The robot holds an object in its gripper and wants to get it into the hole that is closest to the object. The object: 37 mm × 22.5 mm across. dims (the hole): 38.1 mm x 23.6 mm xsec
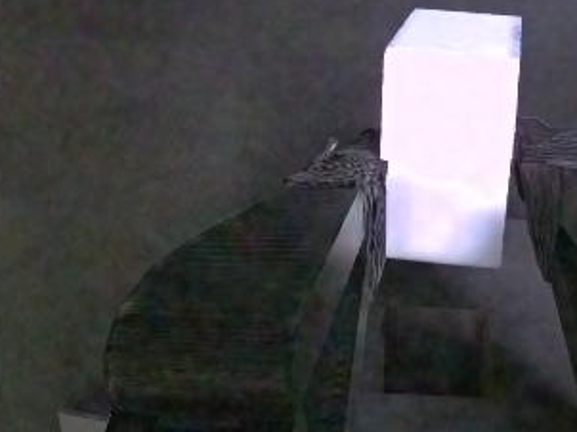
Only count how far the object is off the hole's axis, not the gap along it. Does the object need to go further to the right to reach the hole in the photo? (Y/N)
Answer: N
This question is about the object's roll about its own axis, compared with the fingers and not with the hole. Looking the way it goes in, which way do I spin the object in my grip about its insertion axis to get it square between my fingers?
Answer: Counterclockwise
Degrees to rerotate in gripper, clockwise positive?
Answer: -8°
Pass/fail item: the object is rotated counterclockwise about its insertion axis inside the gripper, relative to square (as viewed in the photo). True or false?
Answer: False
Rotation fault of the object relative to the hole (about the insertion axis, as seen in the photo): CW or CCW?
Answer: CW
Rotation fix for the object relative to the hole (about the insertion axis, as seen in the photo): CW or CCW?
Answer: CCW
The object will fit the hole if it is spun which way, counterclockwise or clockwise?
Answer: counterclockwise
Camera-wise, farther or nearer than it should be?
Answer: Farther
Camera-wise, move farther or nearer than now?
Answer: Nearer
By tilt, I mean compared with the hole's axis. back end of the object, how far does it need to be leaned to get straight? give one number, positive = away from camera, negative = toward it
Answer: +8°
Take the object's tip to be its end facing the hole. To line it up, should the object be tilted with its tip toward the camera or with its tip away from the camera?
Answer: Tilt it 8° with its tip toward the camera.
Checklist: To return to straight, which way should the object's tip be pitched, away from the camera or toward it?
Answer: The tip should be pitched 8° toward the camera.
